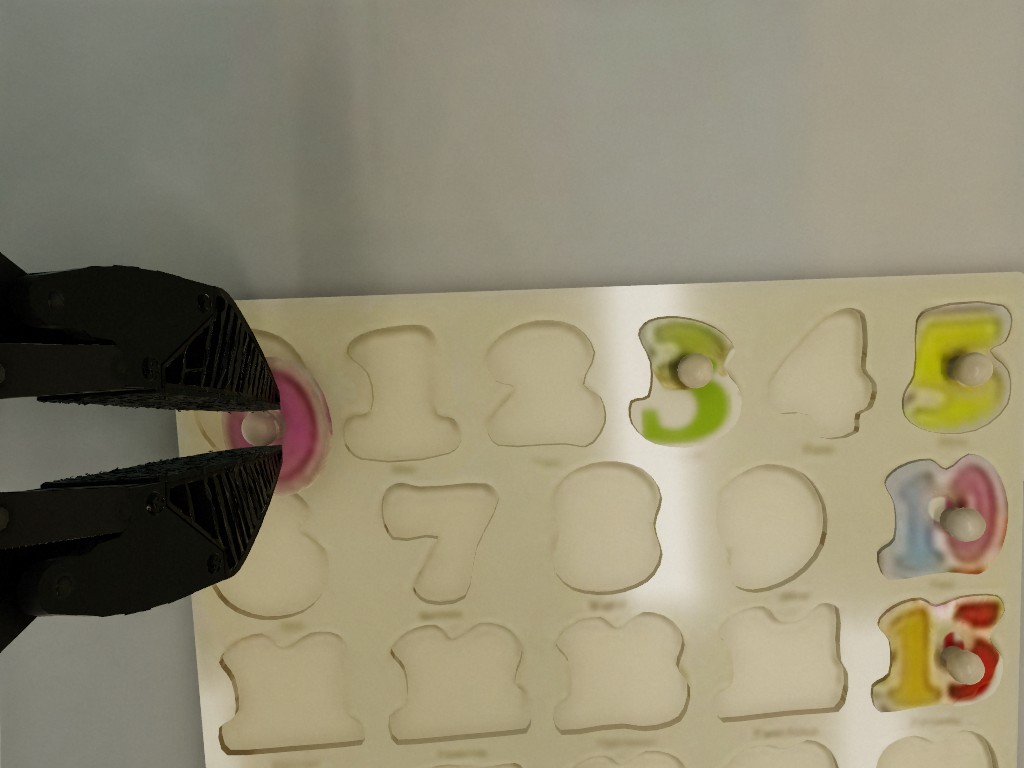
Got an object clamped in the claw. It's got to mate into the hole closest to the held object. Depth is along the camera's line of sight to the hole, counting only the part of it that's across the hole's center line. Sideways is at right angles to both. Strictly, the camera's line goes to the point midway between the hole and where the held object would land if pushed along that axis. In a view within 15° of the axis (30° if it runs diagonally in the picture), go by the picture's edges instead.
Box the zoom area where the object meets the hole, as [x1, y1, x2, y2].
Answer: [190, 210, 520, 540]
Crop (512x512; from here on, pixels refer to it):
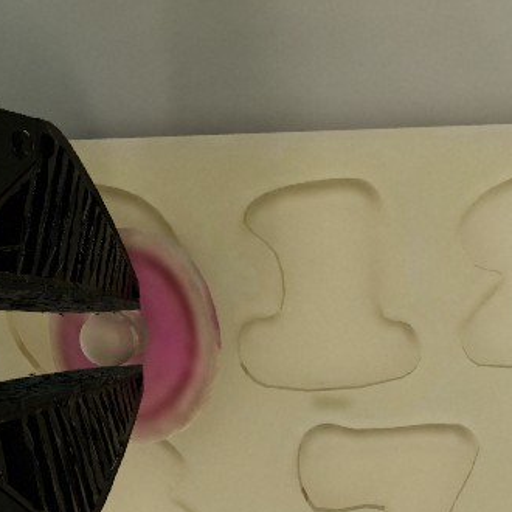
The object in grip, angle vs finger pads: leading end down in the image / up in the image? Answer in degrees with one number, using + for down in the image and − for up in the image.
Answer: -7.4
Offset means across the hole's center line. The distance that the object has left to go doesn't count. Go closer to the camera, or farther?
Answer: Farther.
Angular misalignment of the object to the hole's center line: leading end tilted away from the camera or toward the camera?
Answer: Toward
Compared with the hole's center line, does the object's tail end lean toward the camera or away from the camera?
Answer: Away
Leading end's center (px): (135, 335)
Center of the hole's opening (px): (96, 290)
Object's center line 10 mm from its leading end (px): (103, 343)
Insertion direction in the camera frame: [-0.04, -0.08, 1.00]
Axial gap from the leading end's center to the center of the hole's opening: 8 mm
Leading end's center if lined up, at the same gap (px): (83, 294)
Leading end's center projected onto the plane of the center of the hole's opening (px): (146, 329)
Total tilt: 18.7 deg
